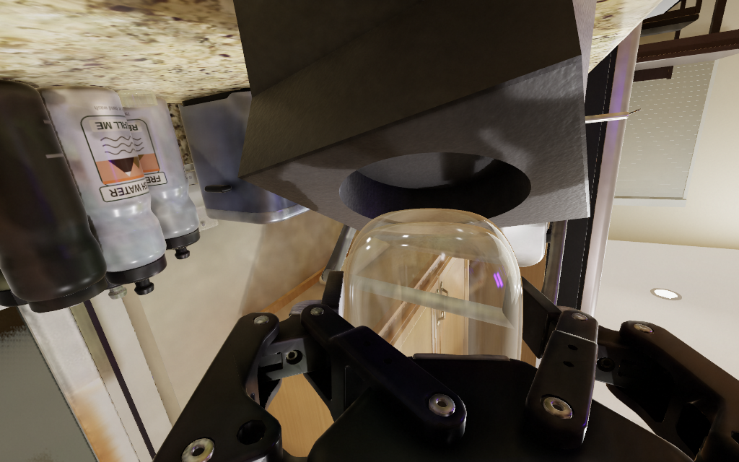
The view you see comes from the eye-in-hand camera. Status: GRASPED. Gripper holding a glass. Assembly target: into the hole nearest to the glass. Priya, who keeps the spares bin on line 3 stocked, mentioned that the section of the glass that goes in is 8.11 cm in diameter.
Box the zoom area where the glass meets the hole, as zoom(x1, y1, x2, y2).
zoom(210, 30, 590, 410)
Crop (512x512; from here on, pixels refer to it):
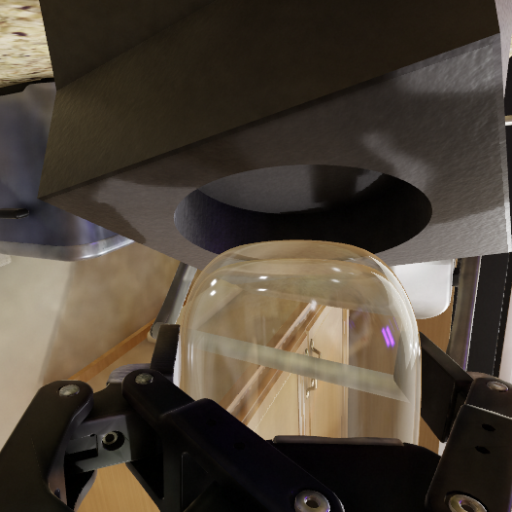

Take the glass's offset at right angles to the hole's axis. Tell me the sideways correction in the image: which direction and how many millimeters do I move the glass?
Right, 1 mm

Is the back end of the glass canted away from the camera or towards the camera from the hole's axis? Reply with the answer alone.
away

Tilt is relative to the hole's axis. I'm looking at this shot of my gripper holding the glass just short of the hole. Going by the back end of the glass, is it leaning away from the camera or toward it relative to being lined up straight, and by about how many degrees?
Away from the camera, 8°

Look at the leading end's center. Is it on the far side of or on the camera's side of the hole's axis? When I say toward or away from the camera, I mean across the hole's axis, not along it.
far side
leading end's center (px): [293, 251]
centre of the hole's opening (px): [295, 228]
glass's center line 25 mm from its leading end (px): [293, 319]
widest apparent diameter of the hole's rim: 257 px
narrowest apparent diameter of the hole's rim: 99 px
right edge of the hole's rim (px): [426, 225]
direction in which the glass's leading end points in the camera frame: [0.03, -0.99, 0.14]
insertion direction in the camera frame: [0.05, -0.96, 0.28]
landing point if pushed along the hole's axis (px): [293, 241]
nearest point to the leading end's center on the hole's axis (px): [295, 239]
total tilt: 8 degrees
